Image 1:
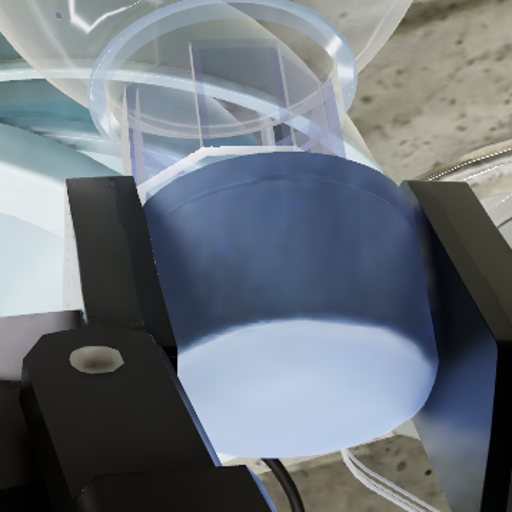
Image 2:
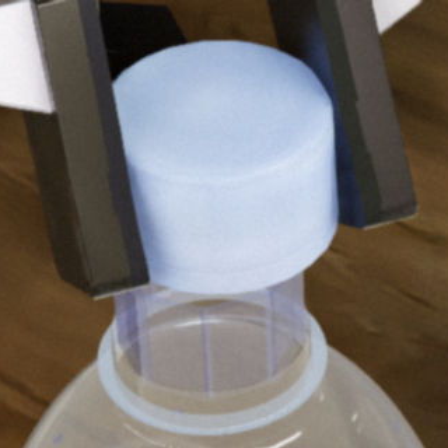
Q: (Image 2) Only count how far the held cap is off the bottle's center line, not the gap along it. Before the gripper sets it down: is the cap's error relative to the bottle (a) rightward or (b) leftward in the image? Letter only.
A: a

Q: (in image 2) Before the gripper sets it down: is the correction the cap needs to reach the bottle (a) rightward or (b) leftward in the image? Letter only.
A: b

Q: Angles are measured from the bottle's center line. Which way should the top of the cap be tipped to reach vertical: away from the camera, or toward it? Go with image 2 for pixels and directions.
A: away

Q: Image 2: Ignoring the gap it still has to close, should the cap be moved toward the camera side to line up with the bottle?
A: Yes

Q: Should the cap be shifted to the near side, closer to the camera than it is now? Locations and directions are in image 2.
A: Yes

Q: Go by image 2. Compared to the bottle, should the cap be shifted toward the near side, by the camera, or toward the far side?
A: Toward the near side, 2 mm.
